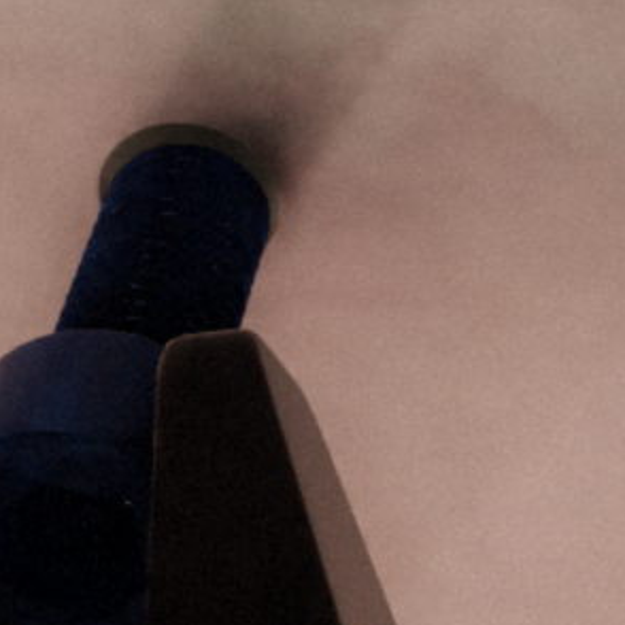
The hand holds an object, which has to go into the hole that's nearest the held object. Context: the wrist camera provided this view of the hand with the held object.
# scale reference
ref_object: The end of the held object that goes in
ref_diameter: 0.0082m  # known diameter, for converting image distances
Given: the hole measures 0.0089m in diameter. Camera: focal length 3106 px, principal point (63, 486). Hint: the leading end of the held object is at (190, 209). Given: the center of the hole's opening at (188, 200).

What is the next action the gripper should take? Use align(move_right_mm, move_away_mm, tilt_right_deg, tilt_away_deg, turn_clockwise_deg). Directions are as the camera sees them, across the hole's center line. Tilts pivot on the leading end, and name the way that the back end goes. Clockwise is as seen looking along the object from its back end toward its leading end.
align(-0.2, 0.2, 1, 5, 0)
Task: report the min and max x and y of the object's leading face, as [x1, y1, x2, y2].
[109, 137, 270, 278]
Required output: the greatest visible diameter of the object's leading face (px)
166
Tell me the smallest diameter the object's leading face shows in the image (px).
136
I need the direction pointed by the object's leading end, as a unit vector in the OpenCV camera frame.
[0.22, -0.59, 0.77]
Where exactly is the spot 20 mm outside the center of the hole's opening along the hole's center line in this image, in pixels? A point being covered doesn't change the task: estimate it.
(104, 462)
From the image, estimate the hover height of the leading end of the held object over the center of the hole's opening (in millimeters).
1
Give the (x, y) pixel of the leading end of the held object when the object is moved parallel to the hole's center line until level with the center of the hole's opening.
(193, 198)
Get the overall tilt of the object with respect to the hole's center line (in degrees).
5
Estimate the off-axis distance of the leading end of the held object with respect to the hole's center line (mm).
0
